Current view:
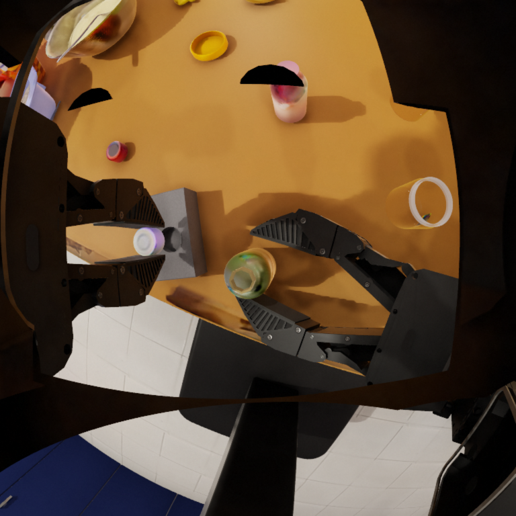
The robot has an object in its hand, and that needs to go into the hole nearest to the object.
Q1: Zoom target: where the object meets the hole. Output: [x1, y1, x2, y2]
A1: [120, 180, 220, 280]
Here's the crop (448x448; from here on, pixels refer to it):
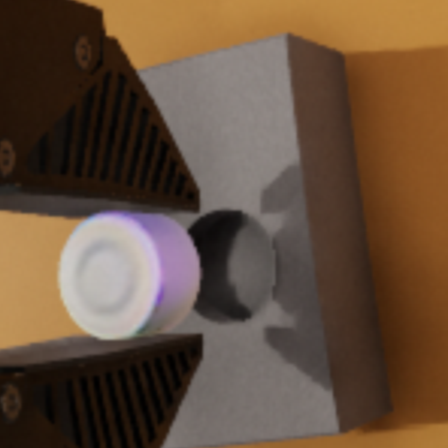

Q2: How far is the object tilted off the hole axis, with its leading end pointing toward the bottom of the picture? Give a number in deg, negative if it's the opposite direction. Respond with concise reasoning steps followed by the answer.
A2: Leading end at (150, 273)
10 mm back along its center line: (122, 275)
If it were straight, that would be at (121, 276)
The difference has a component of 0.8 px toward the top of the picture
At about 5.53 px/mm, that's 0.8 / 5.53 = 0.1 mm
Its tail end leans asin(0.1 / 10) = 1° that way, so its leading end points toward the bottom of the picture
Final answer: 1

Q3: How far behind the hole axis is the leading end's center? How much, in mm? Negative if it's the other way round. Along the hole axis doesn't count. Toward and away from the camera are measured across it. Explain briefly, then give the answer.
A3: Leading end at (150, 273), hole at (225, 266)
Gap along the axis ≈ 25.1 mm
Pushed straight in, it lands at (213, 268)
Its miss has a component of 12.0 px away from the viewer
Scale that way ≈ 4.16 px/mm
Offset = 12.0 / 4.16 = 2.9 mm
Final answer: 2.9

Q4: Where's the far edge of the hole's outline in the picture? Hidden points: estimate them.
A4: (176, 270)

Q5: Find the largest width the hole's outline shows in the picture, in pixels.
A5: 115

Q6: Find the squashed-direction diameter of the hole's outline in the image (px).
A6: 100

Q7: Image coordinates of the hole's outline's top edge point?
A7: (221, 209)

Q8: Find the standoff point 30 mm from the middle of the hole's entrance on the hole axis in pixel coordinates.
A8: (149, 273)

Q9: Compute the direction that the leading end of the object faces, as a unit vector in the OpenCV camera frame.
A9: [0.13, -0.09, 0.99]

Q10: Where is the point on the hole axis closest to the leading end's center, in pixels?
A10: (163, 271)

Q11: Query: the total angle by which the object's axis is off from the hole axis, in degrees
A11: 2
